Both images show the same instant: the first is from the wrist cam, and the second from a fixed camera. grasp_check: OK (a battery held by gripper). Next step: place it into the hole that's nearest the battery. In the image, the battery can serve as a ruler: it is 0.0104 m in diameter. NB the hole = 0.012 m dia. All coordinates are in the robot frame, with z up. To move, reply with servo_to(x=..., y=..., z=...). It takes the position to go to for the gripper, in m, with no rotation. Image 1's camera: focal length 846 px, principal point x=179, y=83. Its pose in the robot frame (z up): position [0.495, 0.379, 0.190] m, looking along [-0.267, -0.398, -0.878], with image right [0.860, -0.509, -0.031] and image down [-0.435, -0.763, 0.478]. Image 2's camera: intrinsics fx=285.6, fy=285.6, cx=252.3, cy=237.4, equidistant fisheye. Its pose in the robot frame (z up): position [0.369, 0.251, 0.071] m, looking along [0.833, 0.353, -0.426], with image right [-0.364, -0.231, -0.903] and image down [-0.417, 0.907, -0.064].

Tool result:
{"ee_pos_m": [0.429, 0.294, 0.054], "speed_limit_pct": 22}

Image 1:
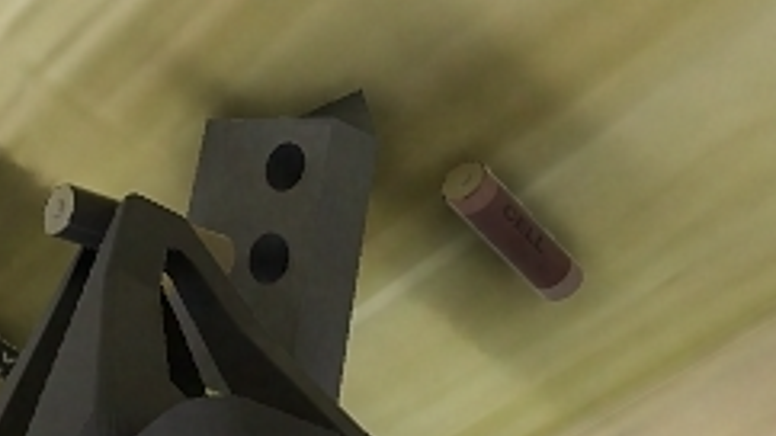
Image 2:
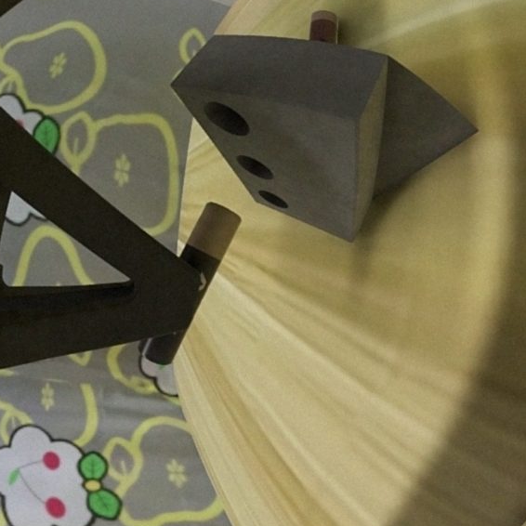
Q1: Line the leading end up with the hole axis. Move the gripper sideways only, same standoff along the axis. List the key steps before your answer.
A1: Now at [0.429, 0.294, 0.054]
Move by [0.002, 0.002, -0.002]
x: 0.429 + 0.002 = 0.431
y: 0.294 + 0.002 = 0.296
z: 0.054 - 0.002 = 0.052
Answer: servo_to(x=0.431, y=0.296, z=0.052)
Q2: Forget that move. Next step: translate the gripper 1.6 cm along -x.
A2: servo_to(x=0.413, y=0.294, z=0.054)
